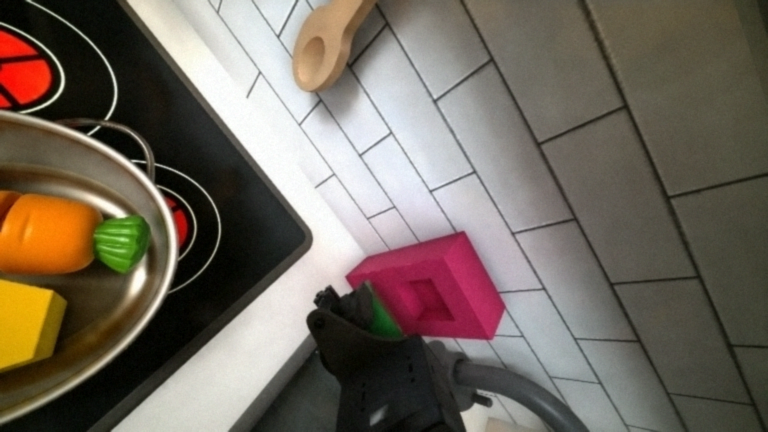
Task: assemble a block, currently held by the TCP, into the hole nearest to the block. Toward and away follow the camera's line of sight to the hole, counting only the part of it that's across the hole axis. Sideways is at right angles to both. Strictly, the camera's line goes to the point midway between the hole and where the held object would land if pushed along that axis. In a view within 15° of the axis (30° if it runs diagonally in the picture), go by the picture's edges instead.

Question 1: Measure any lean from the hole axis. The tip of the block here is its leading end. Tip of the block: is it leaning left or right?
Right.

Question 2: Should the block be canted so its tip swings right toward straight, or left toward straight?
Left

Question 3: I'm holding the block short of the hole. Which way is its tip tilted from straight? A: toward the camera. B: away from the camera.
A

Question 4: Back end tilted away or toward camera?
away

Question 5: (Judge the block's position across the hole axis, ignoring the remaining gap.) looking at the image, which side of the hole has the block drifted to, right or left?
left

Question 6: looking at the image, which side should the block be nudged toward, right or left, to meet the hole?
right
